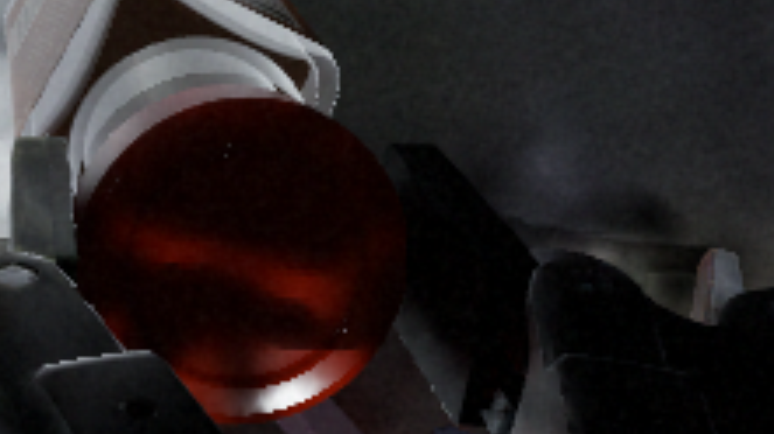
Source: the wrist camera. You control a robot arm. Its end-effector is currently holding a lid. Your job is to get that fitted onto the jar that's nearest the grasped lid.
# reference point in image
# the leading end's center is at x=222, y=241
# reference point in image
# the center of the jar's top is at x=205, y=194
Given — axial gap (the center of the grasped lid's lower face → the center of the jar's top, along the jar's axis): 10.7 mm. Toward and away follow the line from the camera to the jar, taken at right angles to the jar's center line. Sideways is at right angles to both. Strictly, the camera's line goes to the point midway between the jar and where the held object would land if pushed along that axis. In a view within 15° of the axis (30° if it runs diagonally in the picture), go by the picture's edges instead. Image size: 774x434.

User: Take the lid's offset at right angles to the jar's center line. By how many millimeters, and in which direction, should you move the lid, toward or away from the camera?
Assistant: 2.2 mm toward the camera
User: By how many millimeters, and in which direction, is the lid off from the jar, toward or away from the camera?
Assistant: 2.2 mm away from the camera
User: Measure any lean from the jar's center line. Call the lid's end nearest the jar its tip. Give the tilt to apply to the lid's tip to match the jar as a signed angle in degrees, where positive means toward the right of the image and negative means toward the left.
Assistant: +6°
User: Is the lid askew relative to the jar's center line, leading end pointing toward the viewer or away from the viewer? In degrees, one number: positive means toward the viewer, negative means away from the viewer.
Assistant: -14
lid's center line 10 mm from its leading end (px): x=238, y=259
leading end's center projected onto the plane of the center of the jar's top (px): x=209, y=206
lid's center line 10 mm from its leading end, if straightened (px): x=236, y=278
